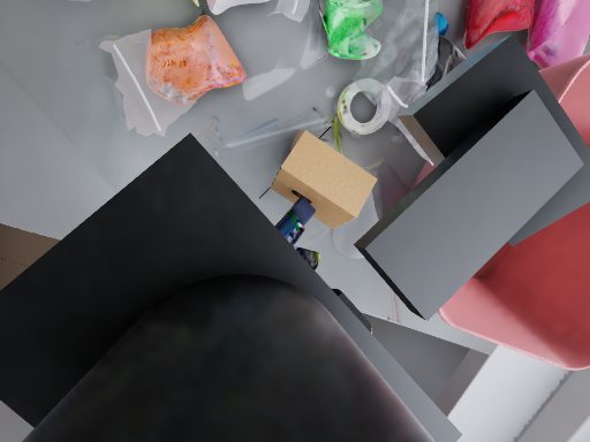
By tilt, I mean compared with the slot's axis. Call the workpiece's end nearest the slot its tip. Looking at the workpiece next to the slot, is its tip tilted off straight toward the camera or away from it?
Its tip is tilted off away from the camera.
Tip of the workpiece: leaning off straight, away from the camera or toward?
Away
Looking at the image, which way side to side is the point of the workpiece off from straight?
Right
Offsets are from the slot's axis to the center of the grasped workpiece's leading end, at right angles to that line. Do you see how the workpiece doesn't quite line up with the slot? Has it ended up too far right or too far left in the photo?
It's ended up too far right.
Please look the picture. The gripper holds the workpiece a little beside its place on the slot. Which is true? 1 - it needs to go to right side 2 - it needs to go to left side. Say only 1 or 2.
2
